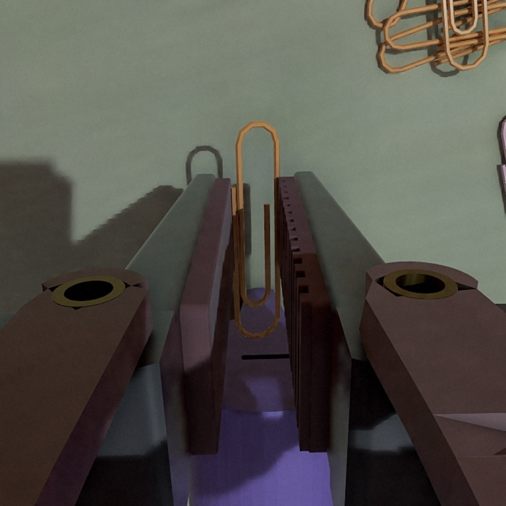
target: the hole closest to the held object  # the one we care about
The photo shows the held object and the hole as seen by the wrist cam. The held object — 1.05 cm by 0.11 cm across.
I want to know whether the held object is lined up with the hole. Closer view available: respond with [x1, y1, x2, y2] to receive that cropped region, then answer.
[130, 170, 390, 430]
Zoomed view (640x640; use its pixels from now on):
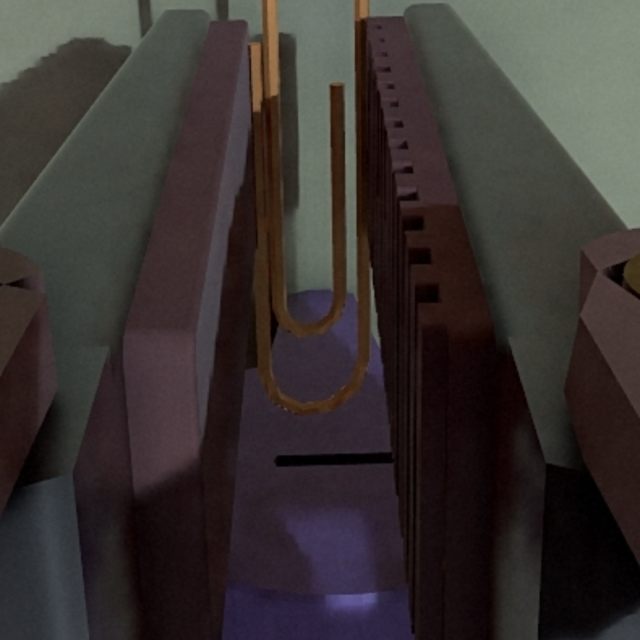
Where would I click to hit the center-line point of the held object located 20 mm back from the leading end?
(311, 206)
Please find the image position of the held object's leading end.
(316, 413)
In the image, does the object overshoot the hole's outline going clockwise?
No.
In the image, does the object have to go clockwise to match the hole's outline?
Yes.
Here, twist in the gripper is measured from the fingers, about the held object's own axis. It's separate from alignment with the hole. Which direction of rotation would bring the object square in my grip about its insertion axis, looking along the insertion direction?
Clockwise
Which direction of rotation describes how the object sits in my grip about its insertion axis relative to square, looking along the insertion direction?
Counterclockwise
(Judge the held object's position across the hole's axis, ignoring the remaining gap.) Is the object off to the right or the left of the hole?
It's off to the left.
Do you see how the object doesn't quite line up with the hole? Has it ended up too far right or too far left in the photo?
It's ended up too far left.
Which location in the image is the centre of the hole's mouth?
(334, 459)
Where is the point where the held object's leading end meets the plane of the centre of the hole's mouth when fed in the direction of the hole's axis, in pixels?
(317, 457)
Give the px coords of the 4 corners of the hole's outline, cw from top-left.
(273, 455), (395, 452), (396, 463), (273, 466)
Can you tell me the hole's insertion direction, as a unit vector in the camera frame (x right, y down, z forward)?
[0.02, 0.93, 0.37]
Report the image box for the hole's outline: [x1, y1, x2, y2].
[273, 452, 396, 466]
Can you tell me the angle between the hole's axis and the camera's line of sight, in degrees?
57
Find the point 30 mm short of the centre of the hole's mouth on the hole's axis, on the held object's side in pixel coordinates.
(331, 149)
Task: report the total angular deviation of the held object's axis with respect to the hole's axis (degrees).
1
